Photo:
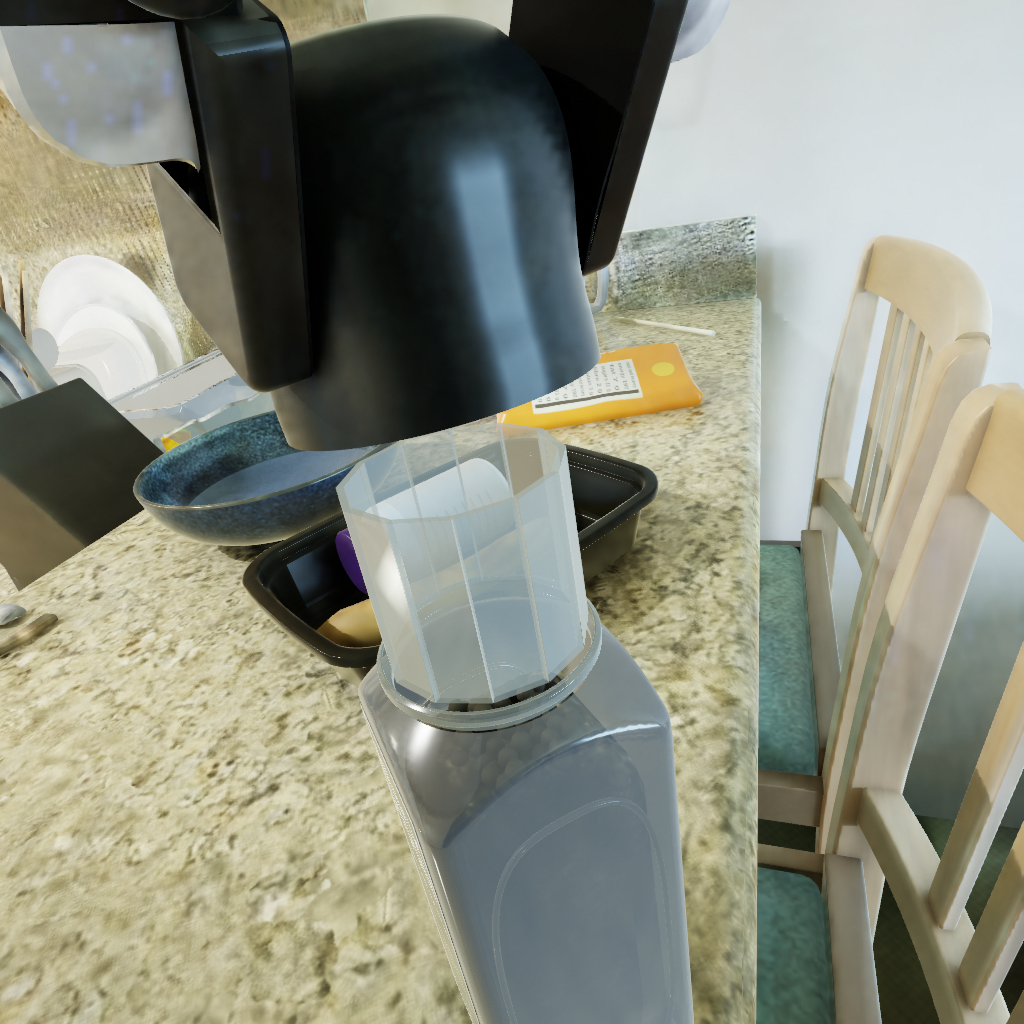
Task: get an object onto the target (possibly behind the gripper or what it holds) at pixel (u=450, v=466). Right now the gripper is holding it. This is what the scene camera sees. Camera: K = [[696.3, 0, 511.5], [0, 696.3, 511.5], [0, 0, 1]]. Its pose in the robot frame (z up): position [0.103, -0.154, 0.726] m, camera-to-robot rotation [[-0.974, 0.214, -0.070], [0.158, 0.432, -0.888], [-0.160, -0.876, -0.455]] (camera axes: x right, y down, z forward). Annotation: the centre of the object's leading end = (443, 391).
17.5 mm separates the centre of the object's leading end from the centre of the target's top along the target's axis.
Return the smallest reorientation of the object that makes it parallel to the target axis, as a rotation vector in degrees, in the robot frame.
[-6, -4, 0]
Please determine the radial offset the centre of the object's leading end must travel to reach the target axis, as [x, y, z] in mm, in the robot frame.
[1.4, -14.0, 0.0]
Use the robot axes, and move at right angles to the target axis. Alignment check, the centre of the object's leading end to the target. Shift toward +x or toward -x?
+x
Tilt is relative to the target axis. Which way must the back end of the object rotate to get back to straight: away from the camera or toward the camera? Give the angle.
Toward the camera, 6°
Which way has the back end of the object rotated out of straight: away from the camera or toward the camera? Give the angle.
Away from the camera, 6°
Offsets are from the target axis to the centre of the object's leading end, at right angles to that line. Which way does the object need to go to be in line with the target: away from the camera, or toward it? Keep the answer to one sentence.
It needs to go away from the camera.
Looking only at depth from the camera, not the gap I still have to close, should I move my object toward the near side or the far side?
Toward the far side.
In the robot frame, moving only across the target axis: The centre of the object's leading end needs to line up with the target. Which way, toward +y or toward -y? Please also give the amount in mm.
-y, 14.0 mm
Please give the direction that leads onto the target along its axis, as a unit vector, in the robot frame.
[0.00, 0.00, -1.00]
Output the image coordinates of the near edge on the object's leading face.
(451, 428)
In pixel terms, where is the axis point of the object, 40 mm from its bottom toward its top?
(354, 83)
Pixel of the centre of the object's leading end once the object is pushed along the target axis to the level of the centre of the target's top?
(466, 498)
